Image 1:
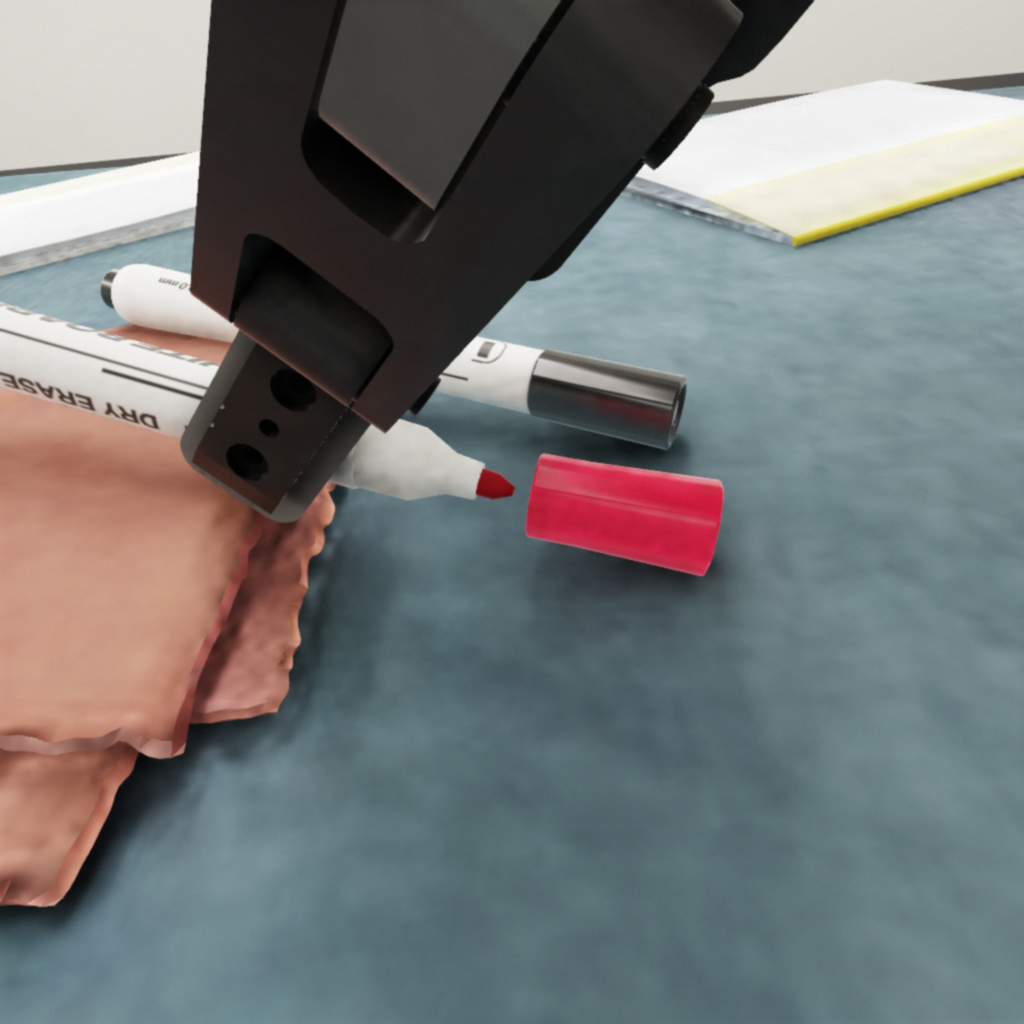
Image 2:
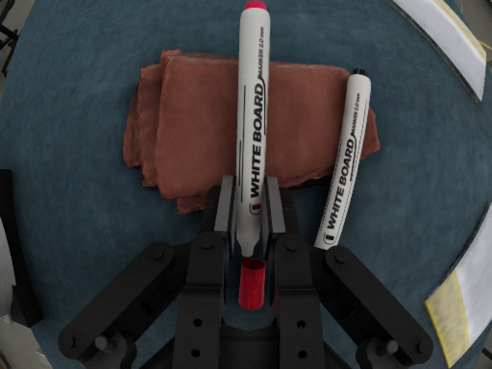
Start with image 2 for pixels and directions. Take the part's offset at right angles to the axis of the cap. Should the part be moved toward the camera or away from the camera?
away from the camera

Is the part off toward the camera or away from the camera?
toward the camera

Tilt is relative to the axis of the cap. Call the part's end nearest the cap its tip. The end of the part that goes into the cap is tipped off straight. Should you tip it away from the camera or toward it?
toward

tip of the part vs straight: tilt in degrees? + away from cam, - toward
+7.0°

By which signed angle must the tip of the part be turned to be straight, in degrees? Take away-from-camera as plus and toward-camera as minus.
-7.0°

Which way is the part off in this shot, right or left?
It's off to the left.

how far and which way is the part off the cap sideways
4 mm left

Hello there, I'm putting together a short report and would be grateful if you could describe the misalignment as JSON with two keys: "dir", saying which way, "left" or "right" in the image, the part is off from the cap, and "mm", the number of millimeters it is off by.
{"dir": "left", "mm": 4}
